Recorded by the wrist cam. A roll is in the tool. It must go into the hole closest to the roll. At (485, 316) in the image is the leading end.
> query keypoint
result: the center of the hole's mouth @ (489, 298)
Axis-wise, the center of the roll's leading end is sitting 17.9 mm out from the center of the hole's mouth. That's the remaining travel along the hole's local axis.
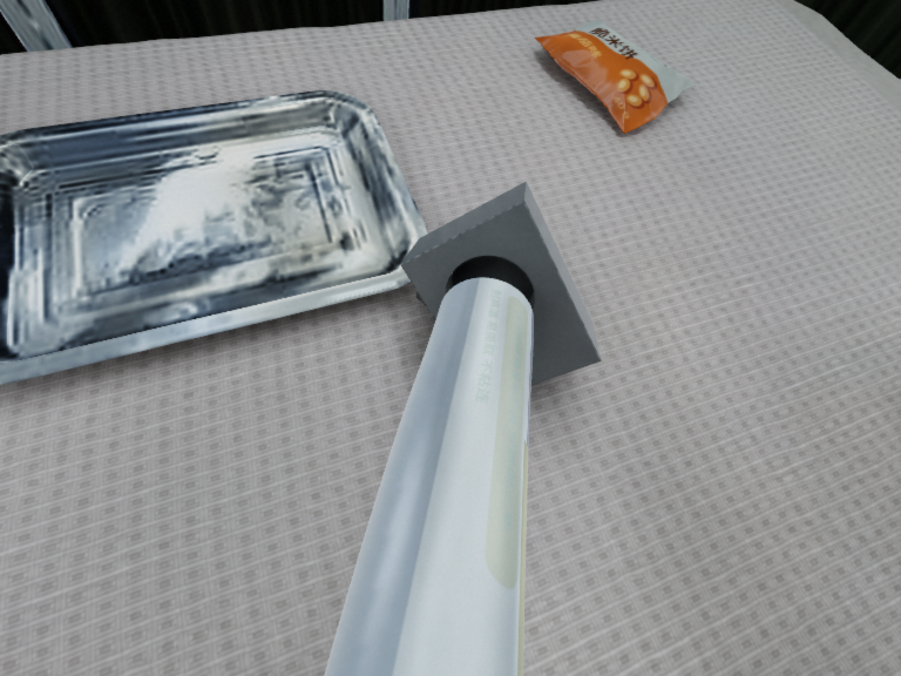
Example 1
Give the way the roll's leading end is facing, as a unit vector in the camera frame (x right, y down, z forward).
[0.15, -0.59, 0.79]
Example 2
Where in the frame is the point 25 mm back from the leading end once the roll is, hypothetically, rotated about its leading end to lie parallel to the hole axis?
(479, 347)
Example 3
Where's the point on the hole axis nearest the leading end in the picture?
(485, 316)
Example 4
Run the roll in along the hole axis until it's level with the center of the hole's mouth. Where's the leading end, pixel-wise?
(489, 298)
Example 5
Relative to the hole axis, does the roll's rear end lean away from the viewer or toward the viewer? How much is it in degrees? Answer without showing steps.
7° away
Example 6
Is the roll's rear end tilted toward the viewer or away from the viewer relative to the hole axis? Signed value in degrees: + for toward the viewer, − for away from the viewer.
-7
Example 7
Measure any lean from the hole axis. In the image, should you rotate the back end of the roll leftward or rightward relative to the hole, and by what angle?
Leftward, 2°
